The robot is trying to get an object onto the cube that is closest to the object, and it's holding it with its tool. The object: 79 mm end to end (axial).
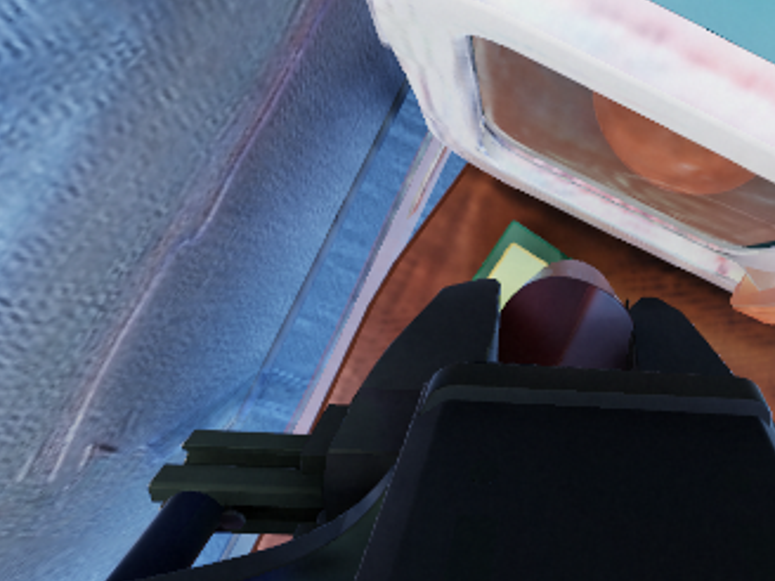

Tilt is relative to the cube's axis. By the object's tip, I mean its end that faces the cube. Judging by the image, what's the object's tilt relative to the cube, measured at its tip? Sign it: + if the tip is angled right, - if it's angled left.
8°
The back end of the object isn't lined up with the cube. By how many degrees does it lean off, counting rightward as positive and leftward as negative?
-8°
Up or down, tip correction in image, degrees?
Down 5°
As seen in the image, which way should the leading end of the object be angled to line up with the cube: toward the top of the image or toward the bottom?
bottom
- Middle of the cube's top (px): [526, 304]
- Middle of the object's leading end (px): [569, 304]
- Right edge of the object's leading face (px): [613, 304]
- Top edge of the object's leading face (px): [569, 259]
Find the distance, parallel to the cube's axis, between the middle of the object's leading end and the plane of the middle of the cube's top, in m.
Hard to tell from nearly end-on: probably 0.0030 to 0.0220 m. A side view would help.
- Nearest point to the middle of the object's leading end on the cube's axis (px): [528, 305]
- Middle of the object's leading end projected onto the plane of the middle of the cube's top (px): [565, 303]
